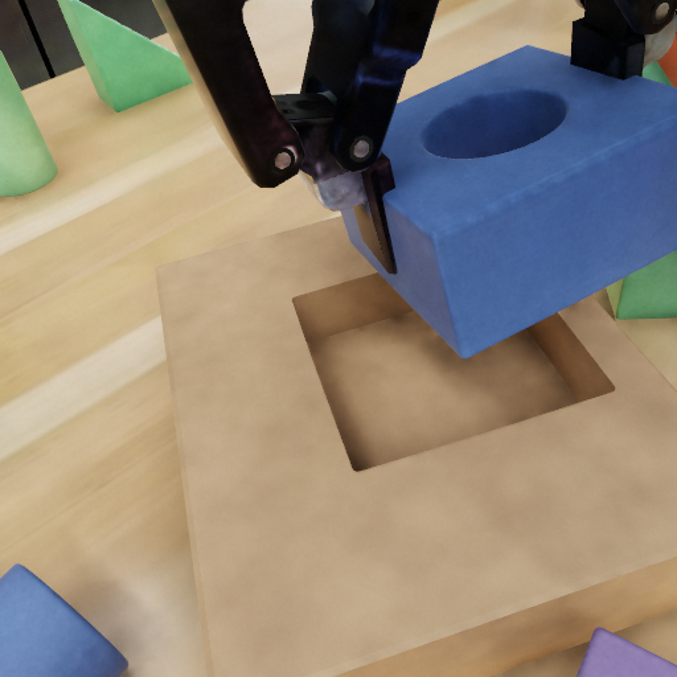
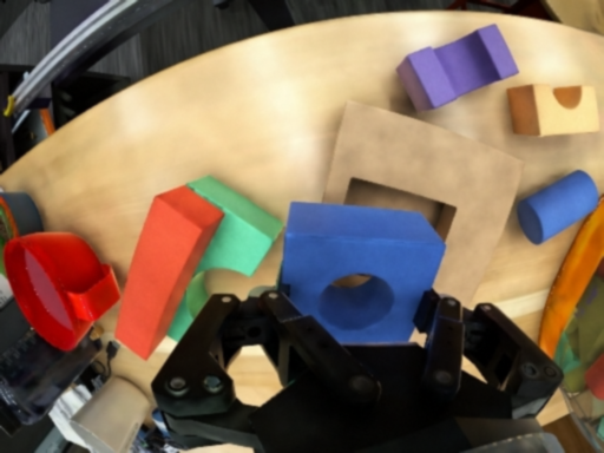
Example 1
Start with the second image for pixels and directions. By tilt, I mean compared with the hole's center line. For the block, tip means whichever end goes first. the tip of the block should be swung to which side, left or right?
right
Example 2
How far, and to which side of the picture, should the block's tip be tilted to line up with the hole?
3° to the right
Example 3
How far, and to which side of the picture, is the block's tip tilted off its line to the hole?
3° to the left
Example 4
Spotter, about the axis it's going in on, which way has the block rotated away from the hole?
Counterclockwise
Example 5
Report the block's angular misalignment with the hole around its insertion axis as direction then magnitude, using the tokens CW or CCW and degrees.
CCW 8
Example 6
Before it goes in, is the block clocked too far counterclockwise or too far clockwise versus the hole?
counterclockwise
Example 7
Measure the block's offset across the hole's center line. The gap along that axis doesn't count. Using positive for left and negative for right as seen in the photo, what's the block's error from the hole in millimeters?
+28.4 mm
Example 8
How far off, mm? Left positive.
28.4 mm
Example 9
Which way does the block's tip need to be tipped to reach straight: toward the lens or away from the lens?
Away from the lens, by 10°.
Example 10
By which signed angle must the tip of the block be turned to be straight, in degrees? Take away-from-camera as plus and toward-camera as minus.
+10°
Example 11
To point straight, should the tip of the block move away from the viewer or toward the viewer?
away
